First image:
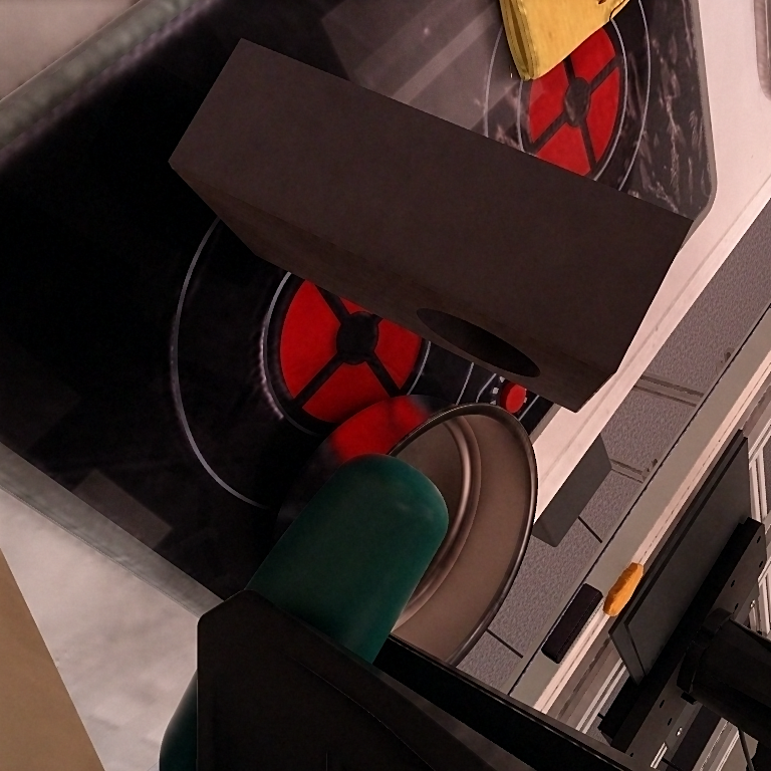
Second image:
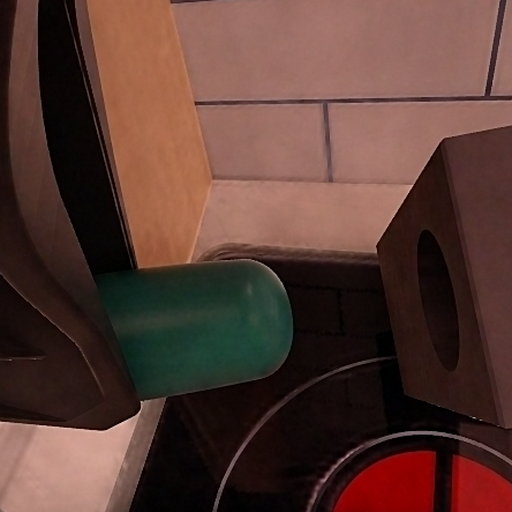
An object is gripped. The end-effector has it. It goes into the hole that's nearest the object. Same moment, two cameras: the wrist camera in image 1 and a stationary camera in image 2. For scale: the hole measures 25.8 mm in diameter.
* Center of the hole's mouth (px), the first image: (477, 343)
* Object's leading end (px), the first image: (412, 466)
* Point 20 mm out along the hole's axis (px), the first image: (426, 438)
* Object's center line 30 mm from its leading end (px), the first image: (324, 611)
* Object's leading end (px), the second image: (291, 312)
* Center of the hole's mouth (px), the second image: (436, 300)
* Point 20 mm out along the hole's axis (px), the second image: (324, 317)
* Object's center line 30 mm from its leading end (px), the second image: (138, 335)
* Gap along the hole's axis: 25.8 mm
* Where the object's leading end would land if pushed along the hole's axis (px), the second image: (434, 290)
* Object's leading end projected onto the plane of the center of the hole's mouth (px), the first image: (478, 342)

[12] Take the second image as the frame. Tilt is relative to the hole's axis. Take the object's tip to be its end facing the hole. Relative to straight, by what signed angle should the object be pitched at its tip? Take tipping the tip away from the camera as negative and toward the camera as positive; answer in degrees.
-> -3°

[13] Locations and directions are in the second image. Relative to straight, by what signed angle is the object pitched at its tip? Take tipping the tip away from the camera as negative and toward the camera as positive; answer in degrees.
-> +3°

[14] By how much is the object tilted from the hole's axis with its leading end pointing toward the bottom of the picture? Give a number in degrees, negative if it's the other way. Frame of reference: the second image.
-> 0

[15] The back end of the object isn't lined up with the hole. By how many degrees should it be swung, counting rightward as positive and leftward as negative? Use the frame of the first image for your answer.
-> +3°

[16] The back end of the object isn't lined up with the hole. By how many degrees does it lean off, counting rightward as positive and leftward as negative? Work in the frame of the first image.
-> -3°
